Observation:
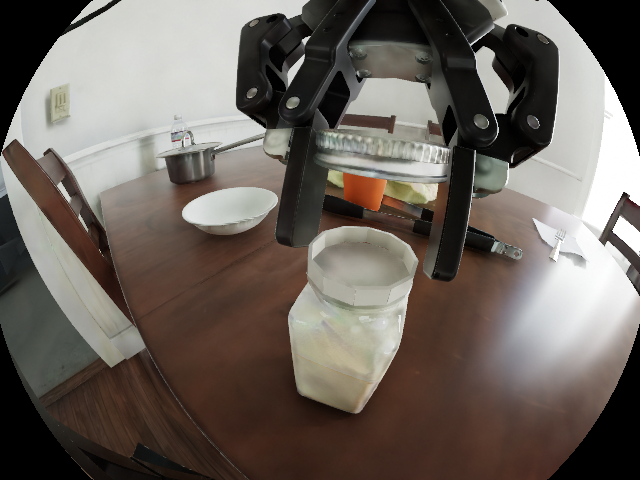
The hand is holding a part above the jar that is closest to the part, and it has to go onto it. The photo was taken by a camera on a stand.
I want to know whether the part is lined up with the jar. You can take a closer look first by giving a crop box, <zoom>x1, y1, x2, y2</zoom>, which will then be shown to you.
<zoom>220, 120, 460, 360</zoom>
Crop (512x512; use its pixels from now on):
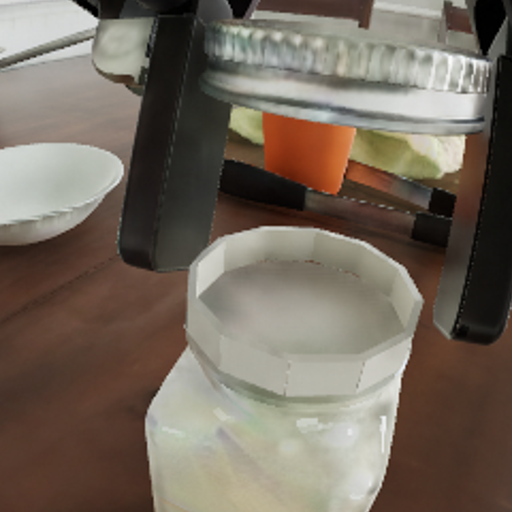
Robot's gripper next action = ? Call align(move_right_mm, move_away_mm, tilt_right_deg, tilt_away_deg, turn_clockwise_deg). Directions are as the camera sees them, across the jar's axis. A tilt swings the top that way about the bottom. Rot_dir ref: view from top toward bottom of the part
align(-2.1, -9.4, -1, -1, 0)
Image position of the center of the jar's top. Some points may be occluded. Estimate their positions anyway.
x=306, y=280
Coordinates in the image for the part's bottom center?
x=344, y=95
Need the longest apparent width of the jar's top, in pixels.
237
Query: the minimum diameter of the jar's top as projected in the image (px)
133
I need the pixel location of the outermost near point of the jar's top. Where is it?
x=291, y=360
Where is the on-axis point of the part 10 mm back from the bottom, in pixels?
x=351, y=31
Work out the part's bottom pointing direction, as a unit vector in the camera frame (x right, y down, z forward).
[-0.04, 0.86, 0.50]
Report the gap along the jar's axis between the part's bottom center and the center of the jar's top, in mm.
28
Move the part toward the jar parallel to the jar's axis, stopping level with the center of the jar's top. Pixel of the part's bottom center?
x=323, y=254
